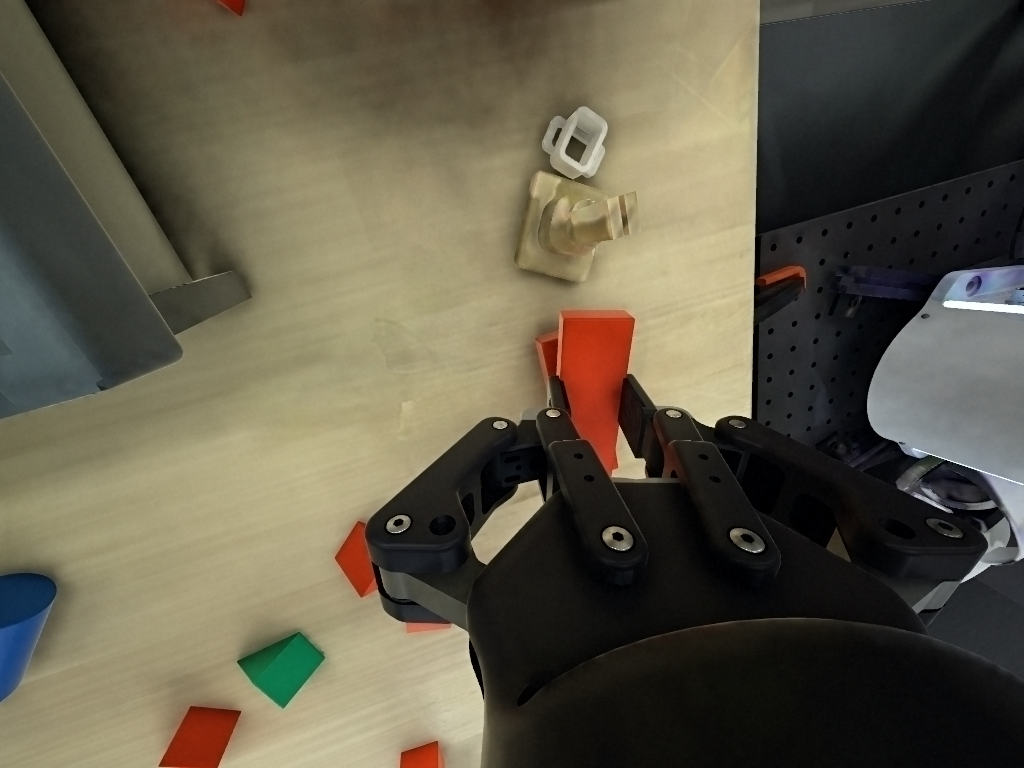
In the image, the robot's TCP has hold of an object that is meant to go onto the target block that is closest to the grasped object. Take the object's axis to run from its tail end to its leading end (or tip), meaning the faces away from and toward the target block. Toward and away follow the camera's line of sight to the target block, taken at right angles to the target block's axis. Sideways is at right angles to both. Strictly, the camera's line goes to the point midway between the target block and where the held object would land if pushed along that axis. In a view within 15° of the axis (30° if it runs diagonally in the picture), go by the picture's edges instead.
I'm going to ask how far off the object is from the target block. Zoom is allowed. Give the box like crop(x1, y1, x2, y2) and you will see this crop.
crop(370, 190, 730, 550)
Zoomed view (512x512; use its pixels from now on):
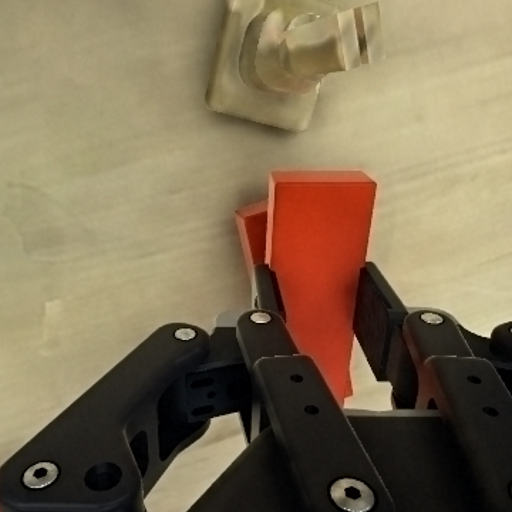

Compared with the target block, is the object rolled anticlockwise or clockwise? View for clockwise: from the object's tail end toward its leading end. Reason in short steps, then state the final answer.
Across its leading end, its midline runs from [262, 295] to [346, 294]
Matched to the target block, that would run from [263, 303] to [346, 286]
So it's rolled about 13° clockwise
So: Clockwise

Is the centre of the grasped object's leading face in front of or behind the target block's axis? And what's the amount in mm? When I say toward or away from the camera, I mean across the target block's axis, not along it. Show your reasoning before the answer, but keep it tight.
Leading end at [304, 295], target block at [304, 315]
Gap along the axis ≈ 12.2 mm
Pushed straight on, it lands at [292, 283]
Its miss has a component of 32.0 px toward the viewer
Scale that way ≈ 2.29 px/mm
Offset = 32.0 / 2.29 = 14.0 mm
So: In front, 14.0 mm

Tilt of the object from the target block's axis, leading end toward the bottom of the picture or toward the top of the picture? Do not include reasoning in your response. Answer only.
Up

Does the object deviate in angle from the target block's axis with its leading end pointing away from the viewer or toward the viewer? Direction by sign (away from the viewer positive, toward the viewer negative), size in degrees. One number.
4

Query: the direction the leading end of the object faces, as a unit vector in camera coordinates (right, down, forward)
[0.00, -0.44, 0.90]

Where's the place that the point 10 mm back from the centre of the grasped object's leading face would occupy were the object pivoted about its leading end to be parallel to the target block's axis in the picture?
[316, 306]

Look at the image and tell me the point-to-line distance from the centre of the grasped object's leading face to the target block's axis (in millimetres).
15.0 mm
